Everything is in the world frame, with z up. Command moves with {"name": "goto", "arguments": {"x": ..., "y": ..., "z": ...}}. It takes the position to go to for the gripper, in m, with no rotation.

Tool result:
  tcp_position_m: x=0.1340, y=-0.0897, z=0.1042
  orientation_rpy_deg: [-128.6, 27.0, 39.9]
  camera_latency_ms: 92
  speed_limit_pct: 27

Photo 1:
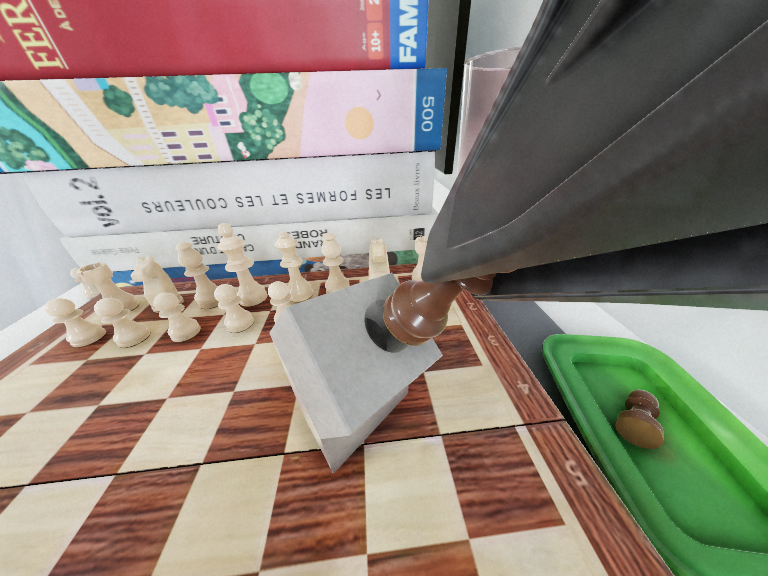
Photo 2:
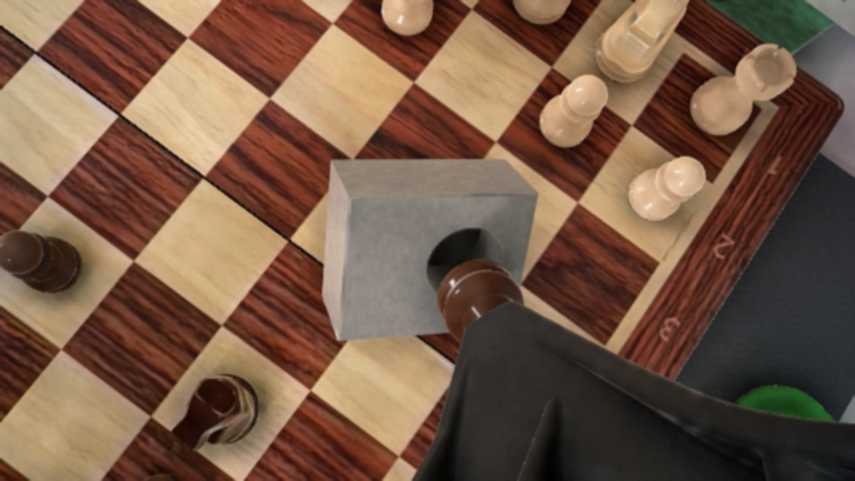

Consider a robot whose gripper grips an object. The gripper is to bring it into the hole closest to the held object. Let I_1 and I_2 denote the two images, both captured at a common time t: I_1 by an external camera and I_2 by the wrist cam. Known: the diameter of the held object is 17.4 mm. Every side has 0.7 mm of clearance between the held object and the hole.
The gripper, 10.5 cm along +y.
{"name": "goto", "arguments": {"x": 0.1340, "y": 0.0153, "z": 0.1042}}
